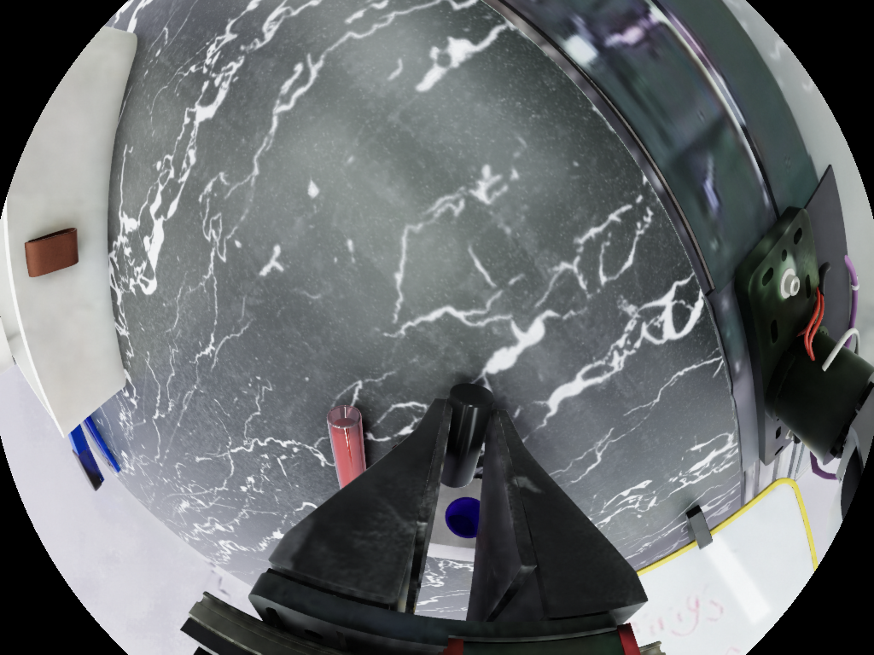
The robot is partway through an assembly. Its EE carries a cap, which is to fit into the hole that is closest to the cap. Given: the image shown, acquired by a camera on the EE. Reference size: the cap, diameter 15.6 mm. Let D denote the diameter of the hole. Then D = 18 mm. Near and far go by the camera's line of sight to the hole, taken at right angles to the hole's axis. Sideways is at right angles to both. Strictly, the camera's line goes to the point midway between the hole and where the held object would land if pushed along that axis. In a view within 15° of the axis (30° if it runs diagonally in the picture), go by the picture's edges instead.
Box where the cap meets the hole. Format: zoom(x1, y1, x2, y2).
zoom(350, 380, 550, 580)
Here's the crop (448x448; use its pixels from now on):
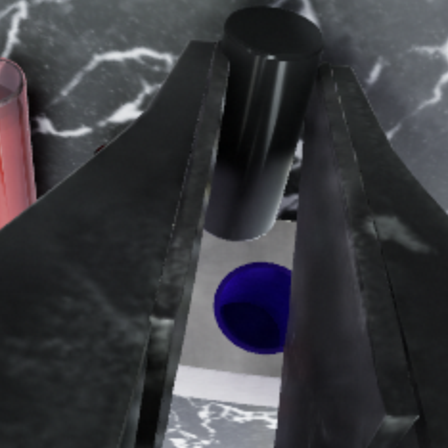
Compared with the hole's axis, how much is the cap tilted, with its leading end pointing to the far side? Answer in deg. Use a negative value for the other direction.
-16.8
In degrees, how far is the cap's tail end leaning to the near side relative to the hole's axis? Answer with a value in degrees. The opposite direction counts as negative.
-16.8
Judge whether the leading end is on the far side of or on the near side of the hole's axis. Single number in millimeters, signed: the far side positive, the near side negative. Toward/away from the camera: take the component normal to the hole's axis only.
5.5
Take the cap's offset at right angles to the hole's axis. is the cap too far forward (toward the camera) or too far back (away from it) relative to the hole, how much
too far back, 5.5 mm
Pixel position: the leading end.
(232, 212)
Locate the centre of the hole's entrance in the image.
(264, 307)
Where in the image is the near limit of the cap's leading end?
(213, 238)
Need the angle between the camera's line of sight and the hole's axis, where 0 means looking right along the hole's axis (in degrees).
22.0°
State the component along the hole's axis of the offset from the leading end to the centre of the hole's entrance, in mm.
20.8 mm
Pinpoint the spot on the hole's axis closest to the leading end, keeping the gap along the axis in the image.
(290, 271)
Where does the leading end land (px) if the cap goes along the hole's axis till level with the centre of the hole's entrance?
(214, 254)
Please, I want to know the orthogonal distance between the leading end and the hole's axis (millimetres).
15.4 mm
